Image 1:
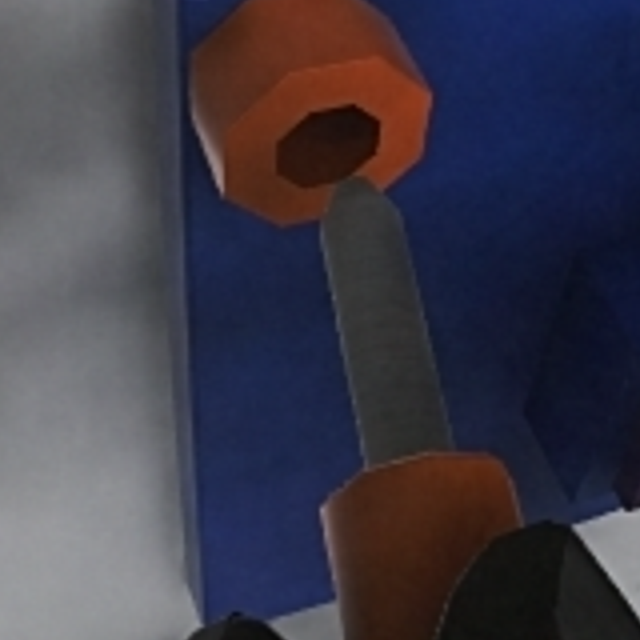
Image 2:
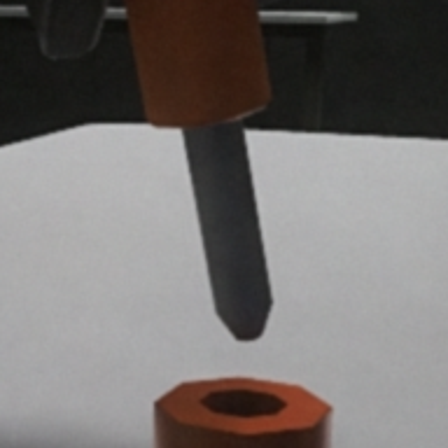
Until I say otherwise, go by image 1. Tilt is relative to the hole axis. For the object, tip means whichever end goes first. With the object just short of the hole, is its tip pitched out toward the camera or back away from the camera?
Out toward the camera

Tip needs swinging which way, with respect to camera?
Away from the camera.

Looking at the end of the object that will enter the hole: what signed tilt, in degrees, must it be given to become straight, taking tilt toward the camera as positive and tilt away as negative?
-5°

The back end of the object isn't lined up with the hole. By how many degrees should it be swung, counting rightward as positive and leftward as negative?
+12°

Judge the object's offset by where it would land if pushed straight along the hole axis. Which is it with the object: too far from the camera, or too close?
Too close to the camera, 2.9 mm.

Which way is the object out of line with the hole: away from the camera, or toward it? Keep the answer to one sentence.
It is out of line toward the camera.

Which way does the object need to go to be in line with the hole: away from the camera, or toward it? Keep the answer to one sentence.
It needs to go away from the camera.
